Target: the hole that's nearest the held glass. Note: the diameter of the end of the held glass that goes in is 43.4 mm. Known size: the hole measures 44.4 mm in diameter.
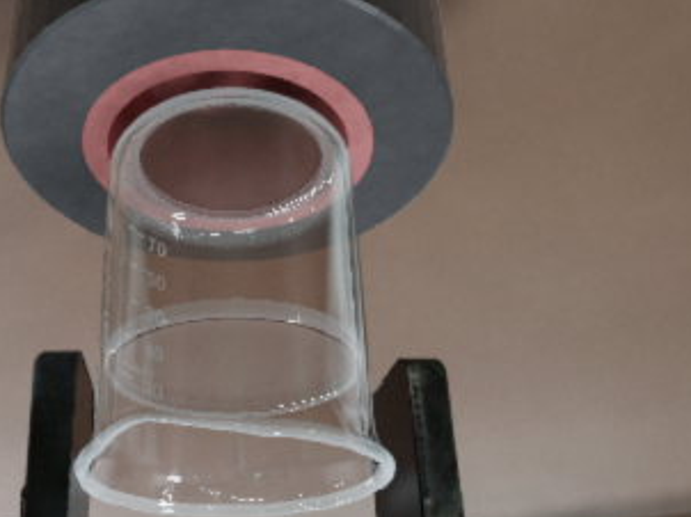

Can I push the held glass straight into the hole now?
No. Shift the held glass 0.5 mm left and 2.0 mm away from the camera. Then slide it straight in.

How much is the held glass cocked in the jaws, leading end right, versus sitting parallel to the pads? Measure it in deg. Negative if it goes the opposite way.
1
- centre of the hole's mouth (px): [228, 155]
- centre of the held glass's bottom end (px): [231, 159]
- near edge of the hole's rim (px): [227, 70]
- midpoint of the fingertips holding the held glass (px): [229, 359]
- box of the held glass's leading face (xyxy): [120, 80, 341, 220]
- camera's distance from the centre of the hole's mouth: 15.5 cm
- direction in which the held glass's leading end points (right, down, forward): [-0.02, -0.92, 0.40]
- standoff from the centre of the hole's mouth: 2.3 mm
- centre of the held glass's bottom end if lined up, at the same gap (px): [228, 165]
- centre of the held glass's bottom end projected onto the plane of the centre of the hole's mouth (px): [231, 148]
